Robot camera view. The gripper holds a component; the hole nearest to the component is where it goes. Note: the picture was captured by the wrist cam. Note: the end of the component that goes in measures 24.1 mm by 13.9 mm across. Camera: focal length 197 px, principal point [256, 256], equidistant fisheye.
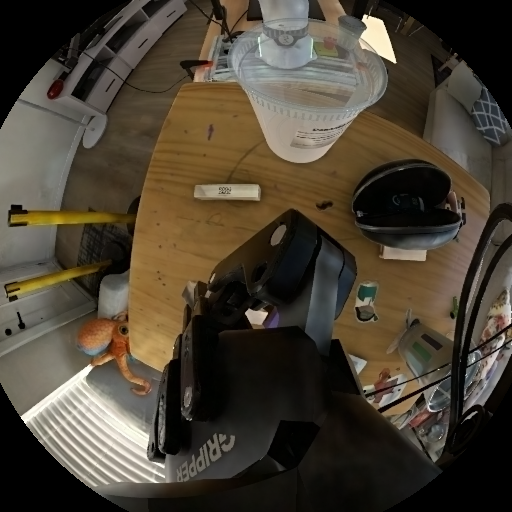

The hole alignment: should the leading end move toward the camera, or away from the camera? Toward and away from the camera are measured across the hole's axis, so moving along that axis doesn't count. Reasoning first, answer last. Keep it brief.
Leading end at [257, 312], hole at [263, 306]
Gap along the axis ≈ 8.5 mm
Pushed straight in, it lands at [264, 313]
Its miss has a component of 1.9 px toward the camera
Scale that way ≈ 0.62 px/mm
Offset = 1.9 / 0.62 = 3.1 mm
=> away

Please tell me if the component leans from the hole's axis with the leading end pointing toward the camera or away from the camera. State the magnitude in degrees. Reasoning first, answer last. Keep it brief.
If it were straight, the component would be seen about 54° from end-on
It's seen about 40° from end-on
Its rear end leans 54 - 40 = 14° toward the camera, so its leading end points away from the camera
=> away, 14°

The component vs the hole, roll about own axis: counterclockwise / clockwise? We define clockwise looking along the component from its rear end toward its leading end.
counterclockwise
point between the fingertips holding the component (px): [203, 300]
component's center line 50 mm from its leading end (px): [217, 303]
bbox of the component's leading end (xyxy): [246, 300, 268, 325]
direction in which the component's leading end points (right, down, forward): [0.63, 0.35, 0.69]
